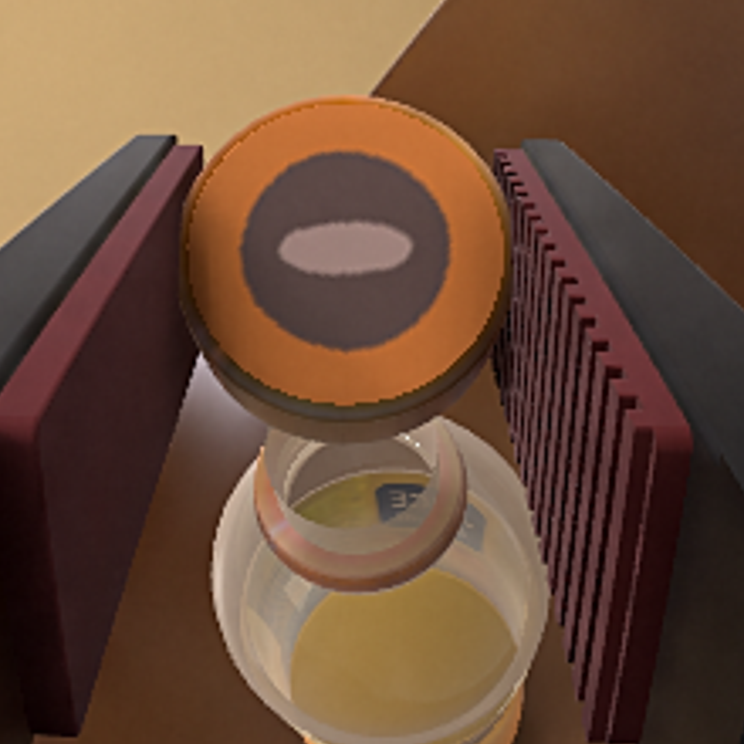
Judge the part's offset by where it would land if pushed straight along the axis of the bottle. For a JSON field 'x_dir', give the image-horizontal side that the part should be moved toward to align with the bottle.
left
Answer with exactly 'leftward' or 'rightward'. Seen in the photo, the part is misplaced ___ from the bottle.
rightward
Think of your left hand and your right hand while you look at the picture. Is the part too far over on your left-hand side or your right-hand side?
It's too far over on the right-hand side.
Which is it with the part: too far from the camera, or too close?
Too close to the camera, 8.0 mm.
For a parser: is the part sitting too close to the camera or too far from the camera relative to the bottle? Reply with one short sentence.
It is too close to the camera.
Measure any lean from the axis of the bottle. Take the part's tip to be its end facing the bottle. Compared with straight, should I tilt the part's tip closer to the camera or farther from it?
Closer to the camera.
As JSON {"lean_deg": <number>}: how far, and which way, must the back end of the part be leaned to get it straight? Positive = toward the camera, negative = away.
{"lean_deg": -17}
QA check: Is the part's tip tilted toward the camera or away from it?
The tip is tilted 17° away from the camera.
